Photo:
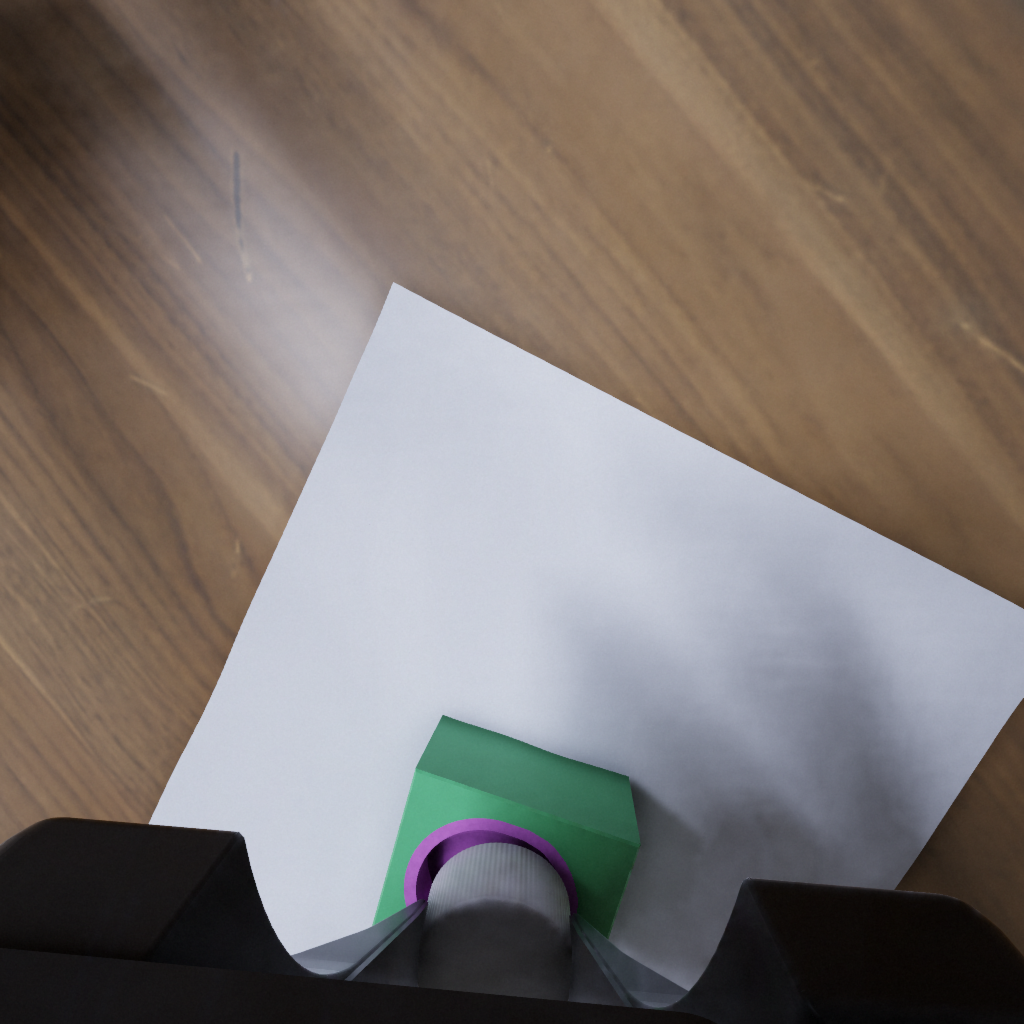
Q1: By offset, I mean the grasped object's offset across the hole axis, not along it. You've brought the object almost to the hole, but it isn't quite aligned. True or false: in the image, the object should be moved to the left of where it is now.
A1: True

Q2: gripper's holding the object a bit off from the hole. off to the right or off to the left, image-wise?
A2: to the right

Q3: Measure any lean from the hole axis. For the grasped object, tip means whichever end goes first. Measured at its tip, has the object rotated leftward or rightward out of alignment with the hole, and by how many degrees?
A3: Leftward, 5°
